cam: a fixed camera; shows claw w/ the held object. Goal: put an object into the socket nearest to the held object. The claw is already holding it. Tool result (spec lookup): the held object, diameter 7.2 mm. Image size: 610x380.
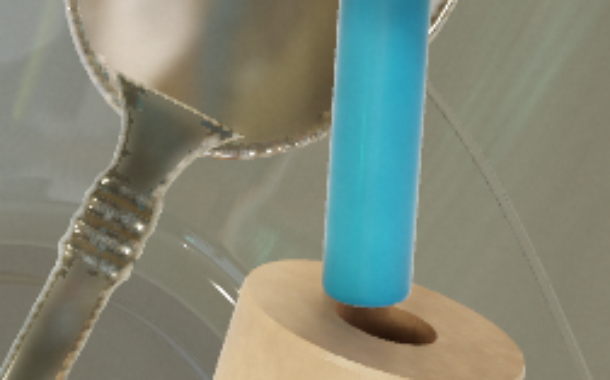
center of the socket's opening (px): (385, 321)
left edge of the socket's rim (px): (334, 304)
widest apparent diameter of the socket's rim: 108 px
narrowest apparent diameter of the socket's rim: 35 px
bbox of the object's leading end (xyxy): [320, 285, 410, 312]
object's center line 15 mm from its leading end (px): (377, 116)
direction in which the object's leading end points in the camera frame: [-0.04, 0.97, 0.26]
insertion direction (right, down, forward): [-0.27, 0.91, 0.31]

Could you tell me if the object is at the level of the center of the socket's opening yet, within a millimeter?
yes
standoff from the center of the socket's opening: 0.9 mm
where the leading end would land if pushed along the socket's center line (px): (362, 308)
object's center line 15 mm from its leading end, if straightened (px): (421, 126)

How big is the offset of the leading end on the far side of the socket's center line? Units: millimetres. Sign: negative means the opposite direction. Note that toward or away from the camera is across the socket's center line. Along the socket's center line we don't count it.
1.3

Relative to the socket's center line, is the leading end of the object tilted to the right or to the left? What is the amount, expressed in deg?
13° right

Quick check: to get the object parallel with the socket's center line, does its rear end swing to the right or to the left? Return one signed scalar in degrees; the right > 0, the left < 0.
13
